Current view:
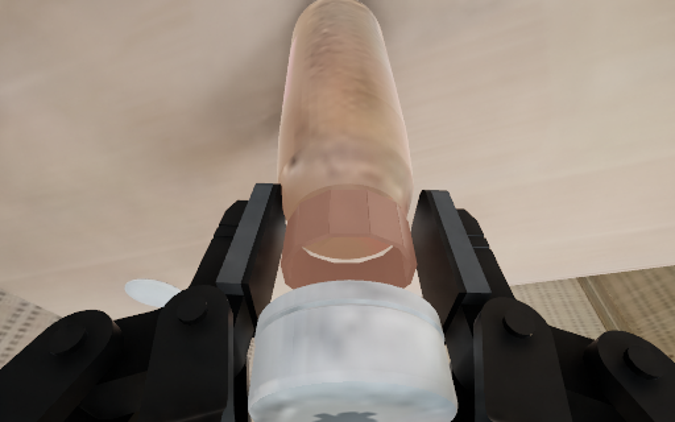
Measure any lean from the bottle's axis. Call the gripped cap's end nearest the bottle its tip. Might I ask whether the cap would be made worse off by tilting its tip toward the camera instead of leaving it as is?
No

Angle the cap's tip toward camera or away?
toward
